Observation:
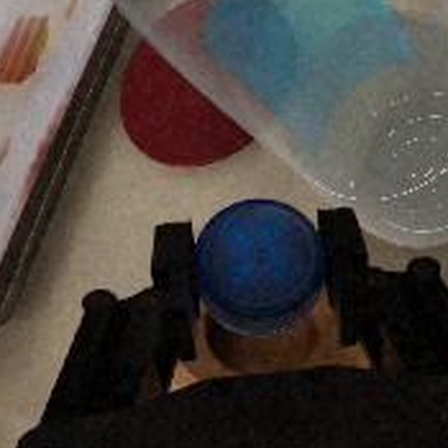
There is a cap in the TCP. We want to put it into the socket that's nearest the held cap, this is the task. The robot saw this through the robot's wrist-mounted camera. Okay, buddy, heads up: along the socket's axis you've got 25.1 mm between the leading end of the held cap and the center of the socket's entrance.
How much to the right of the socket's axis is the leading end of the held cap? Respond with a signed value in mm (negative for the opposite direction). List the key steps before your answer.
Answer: Leading end at (260, 278), socket at (262, 324)
Gap along the axis ≈ 25.1 mm
Pushed straight in, it lands at (261, 318)
Its miss has a component of 0.6 px left
Scale that way ≈ 3.59 px/mm
Offset = 0.6 / 3.59 = 0.2 mm
Final answer: -0.2
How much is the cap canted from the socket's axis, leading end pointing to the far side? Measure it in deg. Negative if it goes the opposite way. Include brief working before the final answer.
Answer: If it were straight, the cap would be seen about 27° from end-on
It's seen about 20° from end-on
Its tail end leans 27 - 20 = 7° to the near side, so its leading end points to the far side
Final answer: 7
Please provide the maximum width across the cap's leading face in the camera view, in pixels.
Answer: 125 px
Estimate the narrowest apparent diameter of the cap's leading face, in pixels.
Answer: 113 px
